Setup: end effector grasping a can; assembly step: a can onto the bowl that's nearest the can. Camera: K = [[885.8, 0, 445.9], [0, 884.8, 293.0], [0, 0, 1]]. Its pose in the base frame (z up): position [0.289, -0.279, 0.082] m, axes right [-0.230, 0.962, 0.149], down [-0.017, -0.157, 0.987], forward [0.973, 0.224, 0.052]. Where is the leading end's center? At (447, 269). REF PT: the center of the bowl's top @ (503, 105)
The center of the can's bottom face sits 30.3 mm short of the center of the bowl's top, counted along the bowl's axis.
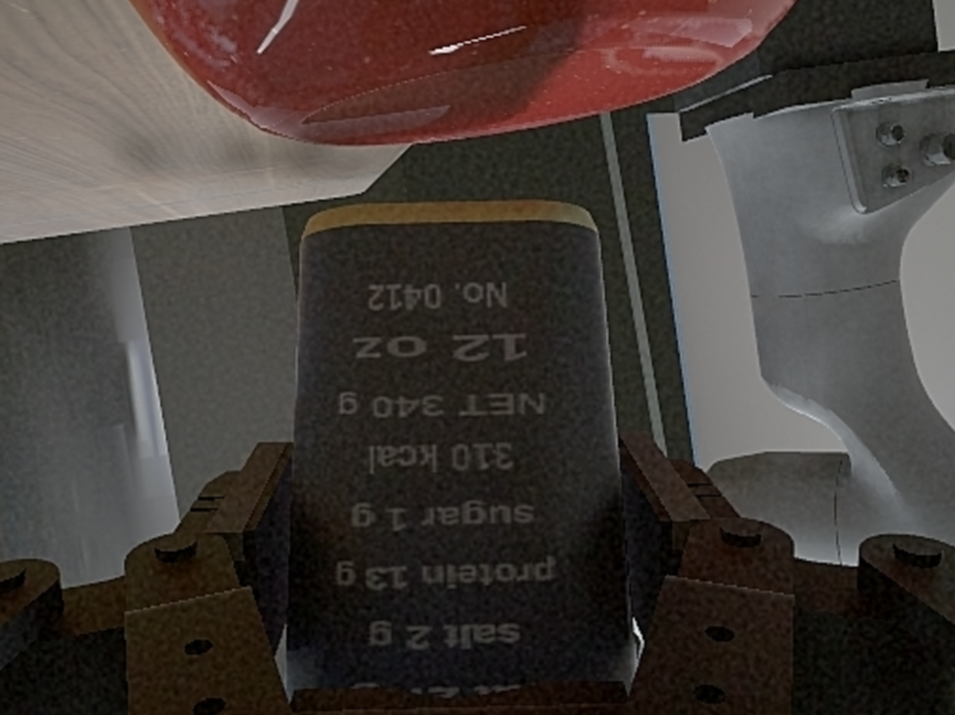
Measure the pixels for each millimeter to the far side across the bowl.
0.8
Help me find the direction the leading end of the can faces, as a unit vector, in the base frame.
[0.22, 0.17, -0.96]
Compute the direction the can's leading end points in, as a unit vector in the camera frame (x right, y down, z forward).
[-0.02, -0.98, 0.20]
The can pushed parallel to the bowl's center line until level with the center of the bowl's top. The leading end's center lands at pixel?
(424, 116)
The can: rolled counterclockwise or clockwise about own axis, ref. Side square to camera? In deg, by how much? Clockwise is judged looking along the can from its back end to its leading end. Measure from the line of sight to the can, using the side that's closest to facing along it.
1° clockwise
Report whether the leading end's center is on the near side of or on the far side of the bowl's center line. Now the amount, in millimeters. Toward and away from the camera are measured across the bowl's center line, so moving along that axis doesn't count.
Can't tell exactly from this view: somewhere between 9.0 mm to the near side and 2.0 mm to the far side. A closer look or another angle would help.
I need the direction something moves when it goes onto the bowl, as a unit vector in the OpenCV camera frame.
[-0.15, -0.99, -0.05]
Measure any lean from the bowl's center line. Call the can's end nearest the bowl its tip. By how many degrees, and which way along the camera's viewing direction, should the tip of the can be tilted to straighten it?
15° toward the camera
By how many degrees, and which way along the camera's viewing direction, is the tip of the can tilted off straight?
15° away from the camera
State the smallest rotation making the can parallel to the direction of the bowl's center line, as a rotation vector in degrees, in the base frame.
[-10, 13, 0]
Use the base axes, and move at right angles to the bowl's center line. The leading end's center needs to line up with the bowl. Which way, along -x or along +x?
-x
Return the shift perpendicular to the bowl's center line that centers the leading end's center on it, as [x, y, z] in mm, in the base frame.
[-2.7, 15.4, 0.0]
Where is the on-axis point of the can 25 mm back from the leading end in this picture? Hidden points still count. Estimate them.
(450, 395)
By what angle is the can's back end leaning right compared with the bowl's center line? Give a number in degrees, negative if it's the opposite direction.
-6
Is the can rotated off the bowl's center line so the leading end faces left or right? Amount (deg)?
6° right
